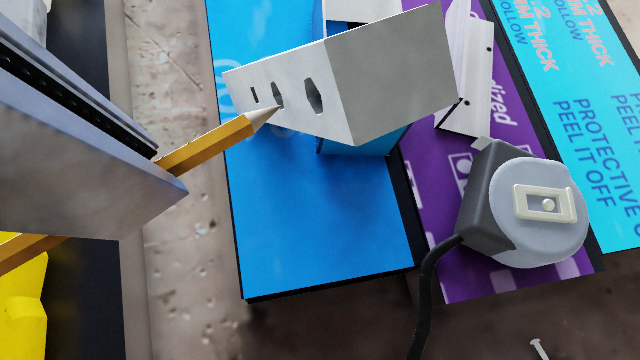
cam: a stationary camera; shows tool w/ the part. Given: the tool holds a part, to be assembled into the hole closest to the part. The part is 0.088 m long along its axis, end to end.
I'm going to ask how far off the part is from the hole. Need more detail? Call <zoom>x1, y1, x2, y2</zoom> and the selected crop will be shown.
<zoom>180, 40, 320, 180</zoom>
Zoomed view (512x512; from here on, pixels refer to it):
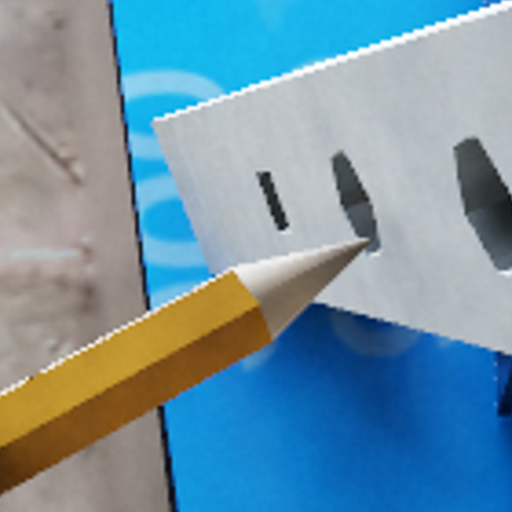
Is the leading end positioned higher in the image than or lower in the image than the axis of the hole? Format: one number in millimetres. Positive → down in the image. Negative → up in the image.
3
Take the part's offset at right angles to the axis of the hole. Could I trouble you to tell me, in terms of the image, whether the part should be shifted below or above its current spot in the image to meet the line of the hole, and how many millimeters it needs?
Above, 3 mm
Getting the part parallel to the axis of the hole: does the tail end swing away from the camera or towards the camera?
Away
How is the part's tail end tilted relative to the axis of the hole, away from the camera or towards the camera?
Towards
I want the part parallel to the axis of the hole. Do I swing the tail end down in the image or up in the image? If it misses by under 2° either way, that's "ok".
Up
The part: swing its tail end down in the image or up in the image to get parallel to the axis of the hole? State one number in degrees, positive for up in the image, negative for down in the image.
7
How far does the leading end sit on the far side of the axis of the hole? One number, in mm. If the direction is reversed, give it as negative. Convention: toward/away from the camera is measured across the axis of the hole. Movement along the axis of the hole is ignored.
-5
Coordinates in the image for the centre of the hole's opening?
[356, 204]
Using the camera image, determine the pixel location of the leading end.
[368, 240]
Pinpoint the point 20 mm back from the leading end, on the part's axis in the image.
[163, 354]
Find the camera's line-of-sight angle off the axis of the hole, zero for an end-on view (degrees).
75
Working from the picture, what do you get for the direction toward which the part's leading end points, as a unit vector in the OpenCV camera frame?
[0.80, -0.52, 0.31]
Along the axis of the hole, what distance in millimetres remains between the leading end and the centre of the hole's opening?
2 mm
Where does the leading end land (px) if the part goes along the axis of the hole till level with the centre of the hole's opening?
[384, 234]
